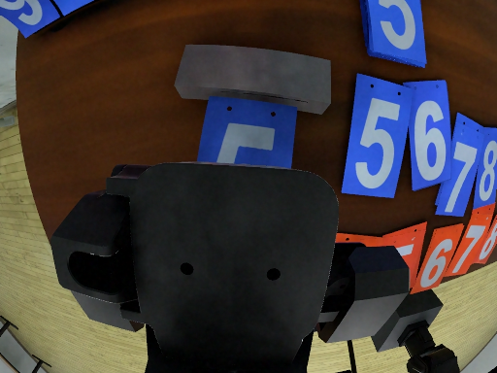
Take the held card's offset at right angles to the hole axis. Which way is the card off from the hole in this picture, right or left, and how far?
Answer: Left, 8.2 mm
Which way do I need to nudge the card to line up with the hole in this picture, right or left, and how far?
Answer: Right, 8.2 mm
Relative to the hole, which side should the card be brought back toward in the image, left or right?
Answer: Right
